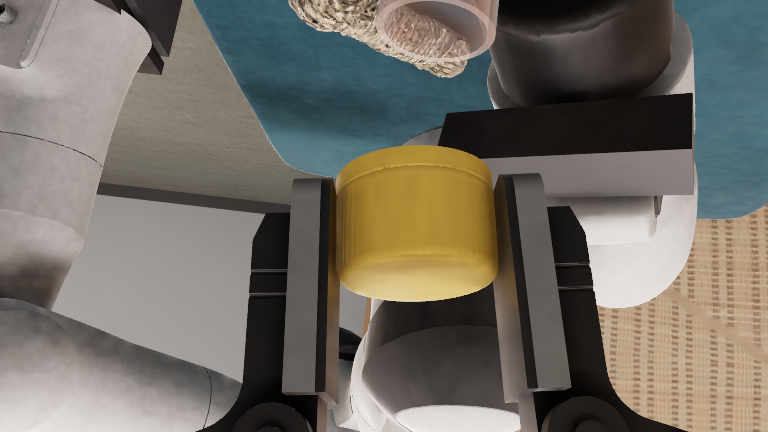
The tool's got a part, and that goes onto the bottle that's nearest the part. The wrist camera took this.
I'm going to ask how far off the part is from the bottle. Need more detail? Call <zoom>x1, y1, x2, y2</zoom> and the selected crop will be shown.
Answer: <zoom>190, 0, 610, 420</zoom>
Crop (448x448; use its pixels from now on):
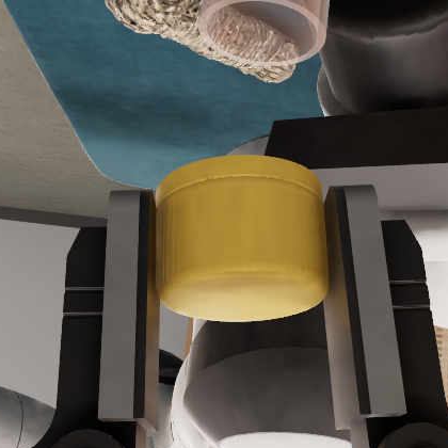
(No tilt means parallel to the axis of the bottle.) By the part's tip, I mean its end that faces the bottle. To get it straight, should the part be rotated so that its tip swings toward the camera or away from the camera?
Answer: Toward the camera
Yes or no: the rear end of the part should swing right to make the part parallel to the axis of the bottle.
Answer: no
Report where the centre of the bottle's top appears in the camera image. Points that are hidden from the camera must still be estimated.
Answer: [261, 34]
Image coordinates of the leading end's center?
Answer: [238, 195]
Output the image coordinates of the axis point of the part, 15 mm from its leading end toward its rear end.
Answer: [241, 272]
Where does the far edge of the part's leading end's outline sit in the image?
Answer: [236, 228]
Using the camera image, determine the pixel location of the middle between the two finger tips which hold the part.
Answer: [241, 242]
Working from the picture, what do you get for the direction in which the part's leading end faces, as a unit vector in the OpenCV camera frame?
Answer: [-0.01, -0.92, 0.39]
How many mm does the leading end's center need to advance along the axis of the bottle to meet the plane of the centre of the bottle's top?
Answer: 33.7 mm
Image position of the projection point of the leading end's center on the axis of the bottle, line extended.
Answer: [242, 195]
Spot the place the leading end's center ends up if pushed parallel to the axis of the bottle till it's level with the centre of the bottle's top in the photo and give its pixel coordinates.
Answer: [258, 33]
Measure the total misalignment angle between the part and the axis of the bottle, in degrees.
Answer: 11.3°
